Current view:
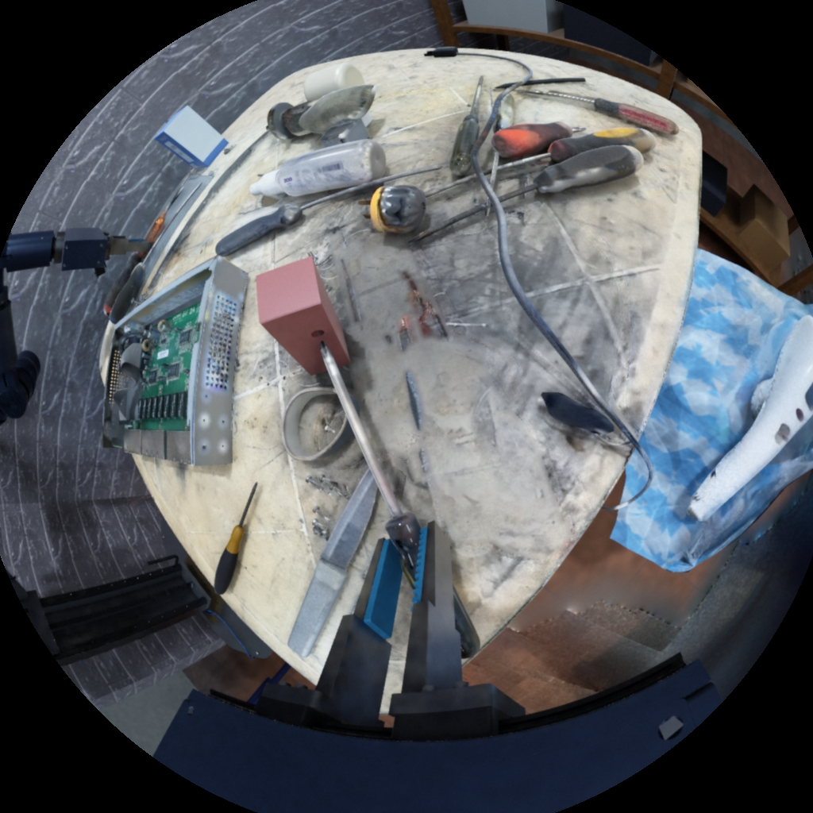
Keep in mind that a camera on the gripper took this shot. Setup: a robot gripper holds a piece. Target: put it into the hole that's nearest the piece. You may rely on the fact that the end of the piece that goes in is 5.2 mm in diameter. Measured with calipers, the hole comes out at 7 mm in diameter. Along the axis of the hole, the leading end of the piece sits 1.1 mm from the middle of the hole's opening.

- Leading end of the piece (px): [321, 341]
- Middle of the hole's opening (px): [317, 333]
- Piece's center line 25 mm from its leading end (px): [337, 381]
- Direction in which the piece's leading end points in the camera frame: [-0.42, -0.89, 0.16]
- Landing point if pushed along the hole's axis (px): [321, 339]
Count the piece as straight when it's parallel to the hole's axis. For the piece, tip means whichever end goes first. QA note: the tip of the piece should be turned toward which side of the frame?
Right
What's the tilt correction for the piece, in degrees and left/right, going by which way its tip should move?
8° right
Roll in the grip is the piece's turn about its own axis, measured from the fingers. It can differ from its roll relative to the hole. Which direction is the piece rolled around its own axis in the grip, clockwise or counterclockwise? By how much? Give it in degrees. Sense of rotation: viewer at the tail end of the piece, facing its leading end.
Hard to tell from this view: probably between 50° clockwise and 1° clockwise. I'd look again from closer, or from another side.
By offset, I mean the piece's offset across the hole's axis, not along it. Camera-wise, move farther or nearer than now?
Nearer
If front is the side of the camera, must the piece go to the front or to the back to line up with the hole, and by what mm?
To the front, 7 mm.
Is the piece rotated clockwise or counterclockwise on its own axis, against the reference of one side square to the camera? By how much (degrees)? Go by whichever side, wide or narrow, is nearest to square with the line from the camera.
Can't tell exactly from this view: probably between 8° clockwise and 41° counterclockwise. I'd look again from closer, or from another side.
